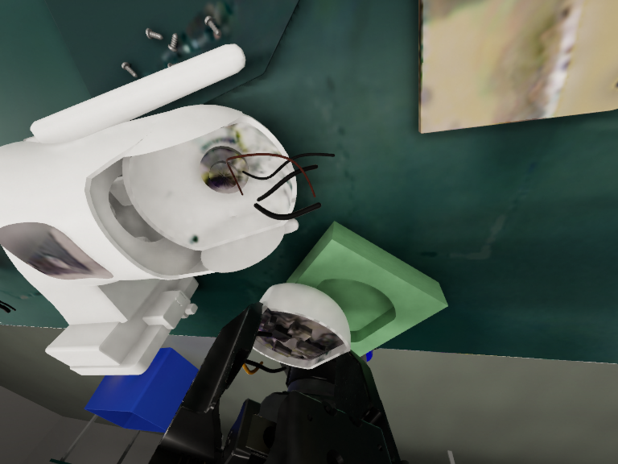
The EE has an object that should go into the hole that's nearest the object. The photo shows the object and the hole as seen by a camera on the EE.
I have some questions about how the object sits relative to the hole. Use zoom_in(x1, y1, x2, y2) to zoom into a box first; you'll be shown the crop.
zoom_in(160, 114, 510, 464)
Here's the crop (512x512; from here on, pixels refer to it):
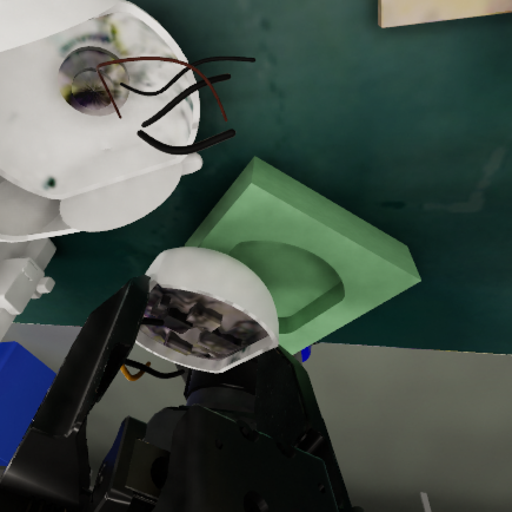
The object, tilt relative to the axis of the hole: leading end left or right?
Right
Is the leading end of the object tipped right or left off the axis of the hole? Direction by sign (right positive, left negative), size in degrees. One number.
+2.9
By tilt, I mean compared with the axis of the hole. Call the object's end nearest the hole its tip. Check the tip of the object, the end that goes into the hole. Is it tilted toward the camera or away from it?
Toward the camera
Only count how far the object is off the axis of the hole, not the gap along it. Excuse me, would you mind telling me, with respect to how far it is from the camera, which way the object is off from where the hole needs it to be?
Too near the camera
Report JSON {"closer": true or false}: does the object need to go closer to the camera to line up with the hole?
{"closer": false}
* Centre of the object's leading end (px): (206, 282)
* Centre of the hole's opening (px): (267, 292)
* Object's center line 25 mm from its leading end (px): (194, 327)
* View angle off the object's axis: 59.1 degrees
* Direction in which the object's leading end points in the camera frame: [0.21, -0.62, 0.76]
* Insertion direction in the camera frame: [0.16, -0.56, 0.81]
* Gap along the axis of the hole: 6 mm
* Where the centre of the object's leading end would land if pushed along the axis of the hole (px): (208, 273)
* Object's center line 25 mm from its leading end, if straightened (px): (196, 326)
